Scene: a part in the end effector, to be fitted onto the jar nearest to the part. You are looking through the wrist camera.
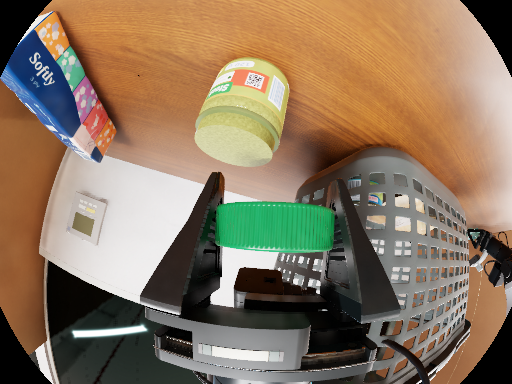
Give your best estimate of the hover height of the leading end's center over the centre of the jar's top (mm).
42

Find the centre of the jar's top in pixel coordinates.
[232, 149]

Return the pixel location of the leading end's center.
[275, 211]

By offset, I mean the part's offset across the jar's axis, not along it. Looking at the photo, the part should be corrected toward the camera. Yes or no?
No

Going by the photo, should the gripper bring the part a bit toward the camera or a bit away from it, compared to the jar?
A bit away from the camera, 20 mm.

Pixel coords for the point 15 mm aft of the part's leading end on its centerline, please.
[274, 238]

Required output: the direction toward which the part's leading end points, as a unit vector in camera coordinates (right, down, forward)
[0.06, -0.97, 0.22]

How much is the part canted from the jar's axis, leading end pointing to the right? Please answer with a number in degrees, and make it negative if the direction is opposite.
-9

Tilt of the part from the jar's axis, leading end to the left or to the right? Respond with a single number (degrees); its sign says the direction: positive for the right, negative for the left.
-9

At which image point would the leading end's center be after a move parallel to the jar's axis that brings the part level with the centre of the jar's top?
[286, 148]

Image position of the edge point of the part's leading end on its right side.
[328, 214]

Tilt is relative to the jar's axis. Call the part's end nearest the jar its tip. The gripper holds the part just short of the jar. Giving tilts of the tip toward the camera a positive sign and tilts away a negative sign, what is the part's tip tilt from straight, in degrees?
+3°

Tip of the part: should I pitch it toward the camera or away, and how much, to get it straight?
Away, 3°
